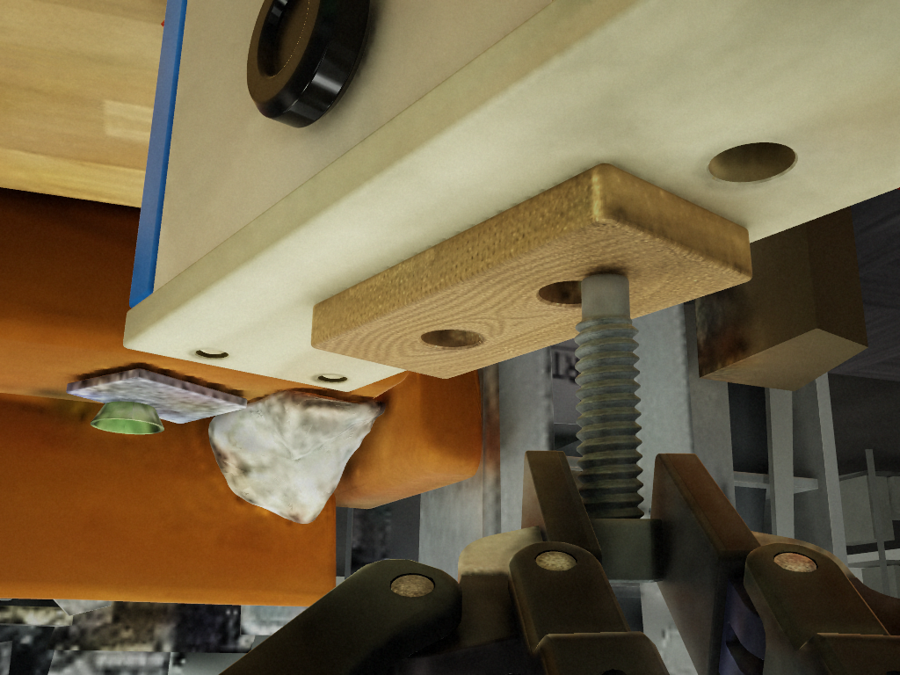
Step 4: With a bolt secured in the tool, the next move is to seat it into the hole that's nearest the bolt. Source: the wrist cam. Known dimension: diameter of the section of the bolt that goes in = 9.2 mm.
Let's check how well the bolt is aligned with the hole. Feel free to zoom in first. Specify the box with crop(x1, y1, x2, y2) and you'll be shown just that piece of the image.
crop(410, 170, 710, 470)
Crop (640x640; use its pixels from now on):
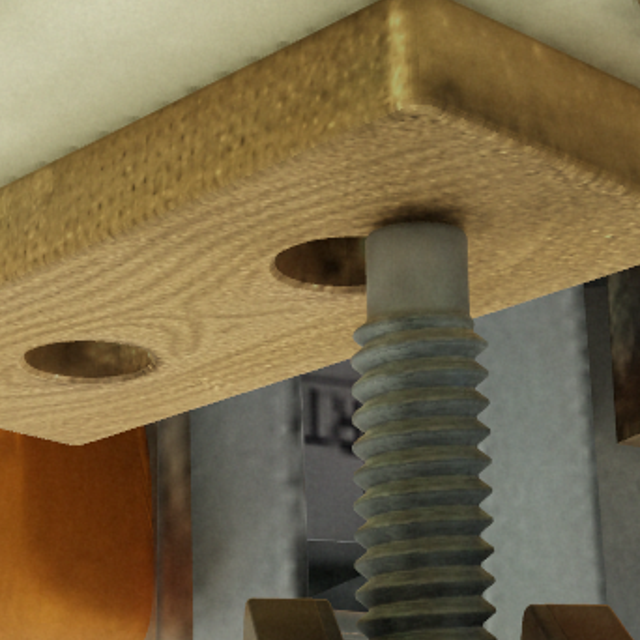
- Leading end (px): [416, 232]
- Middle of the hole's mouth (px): [349, 265]
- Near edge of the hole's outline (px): [346, 238]
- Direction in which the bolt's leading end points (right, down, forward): [0.01, -0.98, 0.19]
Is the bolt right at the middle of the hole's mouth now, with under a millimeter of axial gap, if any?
Yes
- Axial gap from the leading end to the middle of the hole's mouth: 0.07 cm
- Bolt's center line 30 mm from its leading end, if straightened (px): [431, 584]
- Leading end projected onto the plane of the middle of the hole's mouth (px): [415, 224]
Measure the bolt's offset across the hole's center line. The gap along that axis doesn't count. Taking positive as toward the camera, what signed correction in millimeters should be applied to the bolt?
-9.1 mm
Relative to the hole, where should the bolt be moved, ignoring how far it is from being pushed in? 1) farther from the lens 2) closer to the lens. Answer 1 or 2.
1
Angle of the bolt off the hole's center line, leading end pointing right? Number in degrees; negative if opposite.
1
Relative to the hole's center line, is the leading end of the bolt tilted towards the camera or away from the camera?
Towards
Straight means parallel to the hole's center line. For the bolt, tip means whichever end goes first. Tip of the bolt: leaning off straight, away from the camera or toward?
Toward
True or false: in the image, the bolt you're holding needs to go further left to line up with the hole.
True
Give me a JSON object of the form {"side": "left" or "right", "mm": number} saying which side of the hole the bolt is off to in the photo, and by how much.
{"side": "right", "mm": 5.8}
